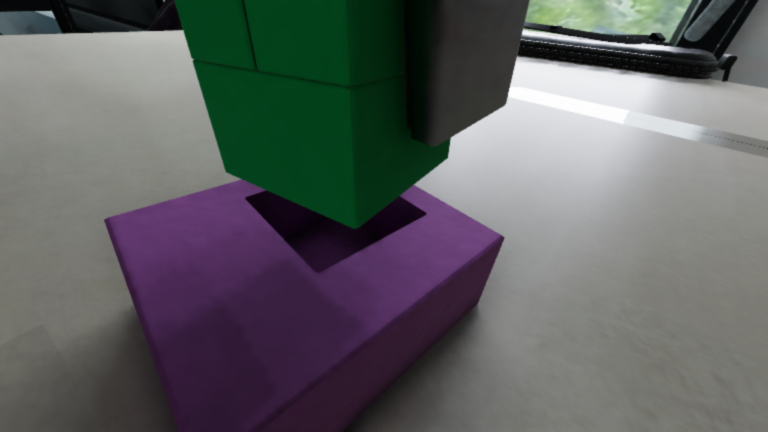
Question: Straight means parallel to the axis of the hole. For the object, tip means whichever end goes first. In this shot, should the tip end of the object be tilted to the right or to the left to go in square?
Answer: It should be tilted to the left.

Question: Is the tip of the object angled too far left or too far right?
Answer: Too far right

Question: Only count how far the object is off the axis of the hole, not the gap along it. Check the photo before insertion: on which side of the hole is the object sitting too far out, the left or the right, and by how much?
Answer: The right, 1.6 mm

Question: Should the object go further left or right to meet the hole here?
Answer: left

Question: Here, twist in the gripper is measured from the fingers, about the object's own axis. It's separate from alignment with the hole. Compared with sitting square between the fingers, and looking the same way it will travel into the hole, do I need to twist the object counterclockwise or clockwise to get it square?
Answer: clockwise

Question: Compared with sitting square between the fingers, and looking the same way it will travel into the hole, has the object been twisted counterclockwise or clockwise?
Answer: counterclockwise

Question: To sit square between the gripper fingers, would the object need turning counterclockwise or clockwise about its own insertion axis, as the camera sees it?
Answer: Clockwise

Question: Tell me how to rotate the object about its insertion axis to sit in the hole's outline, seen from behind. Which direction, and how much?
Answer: Clockwise, 13 degrees

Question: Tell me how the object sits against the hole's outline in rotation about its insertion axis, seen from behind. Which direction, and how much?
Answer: Counterclockwise, 13 degrees

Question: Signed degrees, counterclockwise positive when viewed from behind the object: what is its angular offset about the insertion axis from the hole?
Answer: +13

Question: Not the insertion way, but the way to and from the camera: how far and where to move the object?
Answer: 9.7 mm farther from the camera

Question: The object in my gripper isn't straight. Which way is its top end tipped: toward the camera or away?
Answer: Away from the camera.
